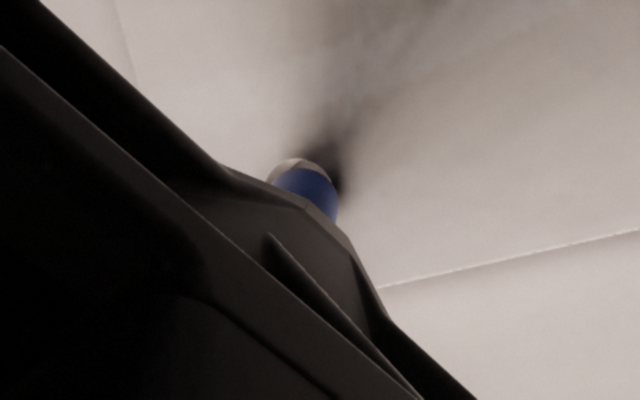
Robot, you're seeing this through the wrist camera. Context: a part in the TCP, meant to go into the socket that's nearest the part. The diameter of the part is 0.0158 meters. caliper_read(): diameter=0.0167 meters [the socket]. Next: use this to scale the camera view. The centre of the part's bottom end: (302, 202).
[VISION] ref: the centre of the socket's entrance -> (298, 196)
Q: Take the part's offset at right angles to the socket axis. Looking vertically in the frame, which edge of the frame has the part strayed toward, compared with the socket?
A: The bottom edge
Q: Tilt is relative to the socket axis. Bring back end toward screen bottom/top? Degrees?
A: Toward screen top, 18°
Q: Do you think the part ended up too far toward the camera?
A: Yes
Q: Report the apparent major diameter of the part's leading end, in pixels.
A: 73 px
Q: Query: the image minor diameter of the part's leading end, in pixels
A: 67 px
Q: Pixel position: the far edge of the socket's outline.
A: (264, 206)
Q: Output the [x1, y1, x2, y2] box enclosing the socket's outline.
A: [263, 159, 333, 233]
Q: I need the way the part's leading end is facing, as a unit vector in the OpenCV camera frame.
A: [0.08, -0.36, 0.93]
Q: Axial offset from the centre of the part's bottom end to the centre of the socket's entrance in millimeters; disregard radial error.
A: 5 mm
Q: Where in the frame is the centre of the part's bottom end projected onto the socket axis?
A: (290, 198)
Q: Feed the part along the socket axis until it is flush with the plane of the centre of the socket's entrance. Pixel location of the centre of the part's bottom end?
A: (309, 199)
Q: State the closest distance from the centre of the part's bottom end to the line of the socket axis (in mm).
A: 3 mm
